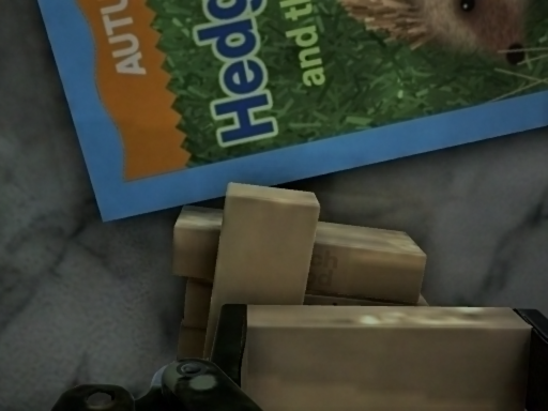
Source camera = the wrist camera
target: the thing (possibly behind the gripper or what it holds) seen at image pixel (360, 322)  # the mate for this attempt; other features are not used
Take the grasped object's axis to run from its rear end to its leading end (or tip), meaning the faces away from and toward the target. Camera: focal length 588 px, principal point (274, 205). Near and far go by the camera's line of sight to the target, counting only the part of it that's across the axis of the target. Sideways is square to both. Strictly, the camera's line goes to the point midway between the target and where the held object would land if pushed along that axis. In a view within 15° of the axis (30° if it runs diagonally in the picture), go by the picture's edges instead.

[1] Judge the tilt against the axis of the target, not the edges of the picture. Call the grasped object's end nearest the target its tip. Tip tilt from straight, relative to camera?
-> 4° away from the camera.
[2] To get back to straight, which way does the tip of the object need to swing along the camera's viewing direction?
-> Toward the camera
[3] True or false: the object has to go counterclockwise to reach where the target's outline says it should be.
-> False.
